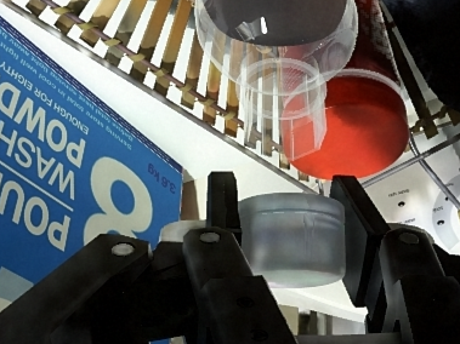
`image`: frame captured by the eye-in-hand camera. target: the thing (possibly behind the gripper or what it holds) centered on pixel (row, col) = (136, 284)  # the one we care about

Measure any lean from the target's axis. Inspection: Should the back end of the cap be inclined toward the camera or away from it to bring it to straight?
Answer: The back end should be inclined 14° toward the camera.
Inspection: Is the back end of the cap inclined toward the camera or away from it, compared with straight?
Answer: The back end is inclined 14° away from the camera.
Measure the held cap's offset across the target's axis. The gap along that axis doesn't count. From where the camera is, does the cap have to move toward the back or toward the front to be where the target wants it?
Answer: back
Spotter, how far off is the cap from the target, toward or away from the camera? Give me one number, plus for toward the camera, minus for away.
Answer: +7 mm
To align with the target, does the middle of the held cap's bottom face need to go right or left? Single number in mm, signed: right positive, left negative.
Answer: 0
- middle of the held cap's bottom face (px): (287, 210)
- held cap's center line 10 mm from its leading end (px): (287, 246)
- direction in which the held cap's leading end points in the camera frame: [0.05, -0.90, 0.43]
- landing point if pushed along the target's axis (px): (285, 121)
